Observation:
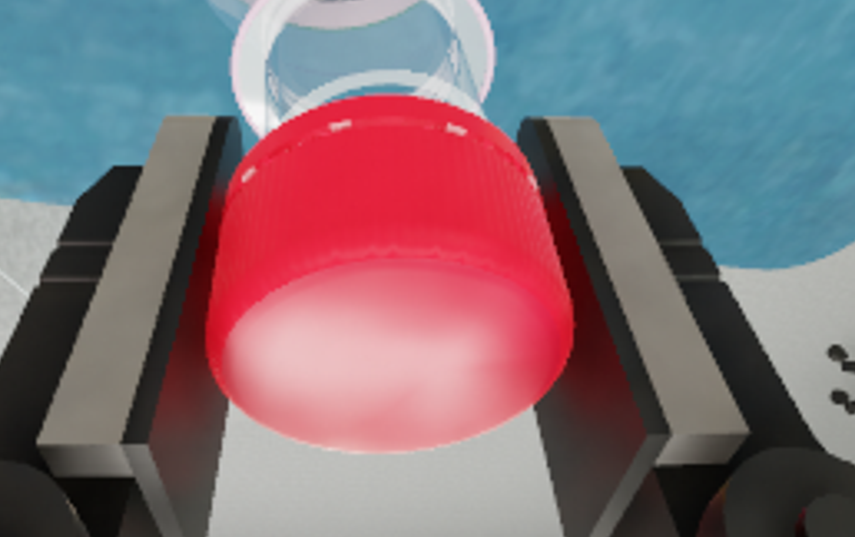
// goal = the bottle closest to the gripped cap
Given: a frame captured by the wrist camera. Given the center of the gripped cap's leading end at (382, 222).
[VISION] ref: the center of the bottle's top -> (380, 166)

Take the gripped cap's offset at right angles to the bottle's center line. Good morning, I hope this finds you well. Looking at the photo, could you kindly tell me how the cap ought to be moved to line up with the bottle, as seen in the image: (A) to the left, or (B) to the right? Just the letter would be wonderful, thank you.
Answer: B
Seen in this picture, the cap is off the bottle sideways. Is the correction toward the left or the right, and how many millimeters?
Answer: Toward the right, 0.7 mm
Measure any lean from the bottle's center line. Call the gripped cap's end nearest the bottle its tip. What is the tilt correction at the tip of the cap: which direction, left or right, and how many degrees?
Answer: Left, 3°
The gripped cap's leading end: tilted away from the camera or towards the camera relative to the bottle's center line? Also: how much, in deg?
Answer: 3 degrees away
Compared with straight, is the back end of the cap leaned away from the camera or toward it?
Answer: Toward the camera
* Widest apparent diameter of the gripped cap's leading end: 312 px
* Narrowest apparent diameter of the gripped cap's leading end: 223 px
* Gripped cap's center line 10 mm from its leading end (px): (388, 303)
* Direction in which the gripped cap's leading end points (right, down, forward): [-0.05, -0.65, 0.76]
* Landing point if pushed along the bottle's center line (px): (373, 166)
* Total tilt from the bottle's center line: 5 degrees
